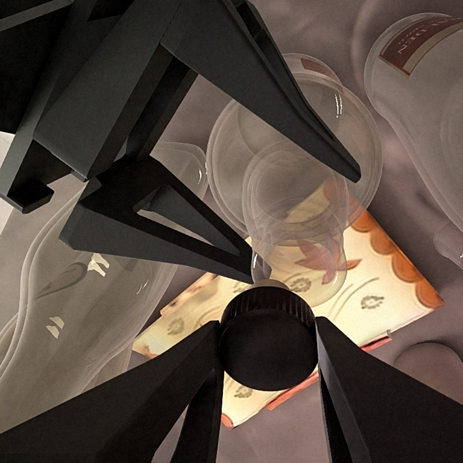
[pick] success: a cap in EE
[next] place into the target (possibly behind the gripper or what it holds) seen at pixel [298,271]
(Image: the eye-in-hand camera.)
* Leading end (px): (269, 297)
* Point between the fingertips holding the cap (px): (268, 337)
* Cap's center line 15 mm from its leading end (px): (268, 326)
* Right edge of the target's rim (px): (336, 272)
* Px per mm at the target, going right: 3.2
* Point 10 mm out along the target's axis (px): (299, 290)
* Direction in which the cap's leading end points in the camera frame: [0.09, -0.42, 0.90]
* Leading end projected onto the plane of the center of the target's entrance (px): (269, 295)
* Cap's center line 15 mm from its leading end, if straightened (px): (267, 327)
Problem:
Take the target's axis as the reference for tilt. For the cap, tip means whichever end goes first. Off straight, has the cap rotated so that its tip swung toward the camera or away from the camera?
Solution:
Away from the camera
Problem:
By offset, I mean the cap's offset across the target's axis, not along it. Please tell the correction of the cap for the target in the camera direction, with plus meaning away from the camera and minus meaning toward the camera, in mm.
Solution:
-9.3 mm
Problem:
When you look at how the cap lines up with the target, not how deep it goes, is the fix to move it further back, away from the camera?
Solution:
No
